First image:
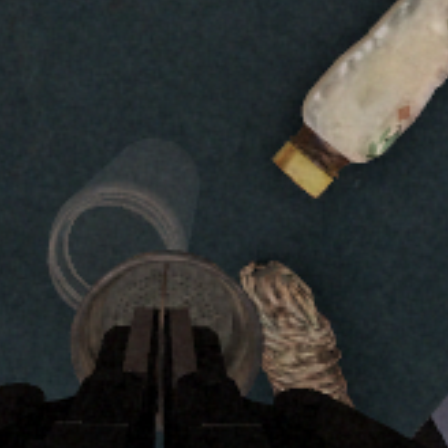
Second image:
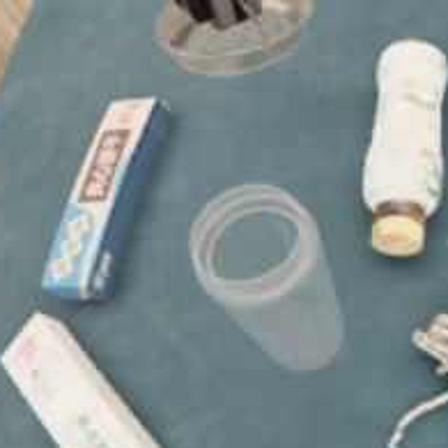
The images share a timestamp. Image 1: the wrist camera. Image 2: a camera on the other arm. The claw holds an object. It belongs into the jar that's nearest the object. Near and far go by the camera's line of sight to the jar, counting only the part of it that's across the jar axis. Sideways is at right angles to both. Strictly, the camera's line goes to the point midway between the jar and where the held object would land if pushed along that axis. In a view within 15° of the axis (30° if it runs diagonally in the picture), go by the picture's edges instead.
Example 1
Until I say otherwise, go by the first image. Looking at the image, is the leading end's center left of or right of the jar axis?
Right
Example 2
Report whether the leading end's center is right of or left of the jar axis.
Right
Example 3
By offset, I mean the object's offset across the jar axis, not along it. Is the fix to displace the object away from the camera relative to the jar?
Yes
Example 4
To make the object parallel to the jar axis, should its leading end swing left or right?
Right
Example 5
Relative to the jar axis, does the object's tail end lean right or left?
Right
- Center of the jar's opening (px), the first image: (109, 262)
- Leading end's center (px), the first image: (166, 321)
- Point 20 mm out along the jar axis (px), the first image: (101, 278)
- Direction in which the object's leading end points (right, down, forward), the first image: [0.00, -0.20, 0.98]
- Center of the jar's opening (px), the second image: (244, 231)
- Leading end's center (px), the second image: (239, 39)
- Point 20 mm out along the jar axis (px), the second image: (233, 213)
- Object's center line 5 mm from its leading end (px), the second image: (237, 30)
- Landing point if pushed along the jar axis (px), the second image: (286, 173)
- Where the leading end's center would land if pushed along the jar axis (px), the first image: (186, 230)
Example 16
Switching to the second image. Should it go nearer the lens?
Yes
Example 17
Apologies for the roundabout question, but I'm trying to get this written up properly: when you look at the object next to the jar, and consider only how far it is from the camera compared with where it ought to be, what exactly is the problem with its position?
It's too far from the camera
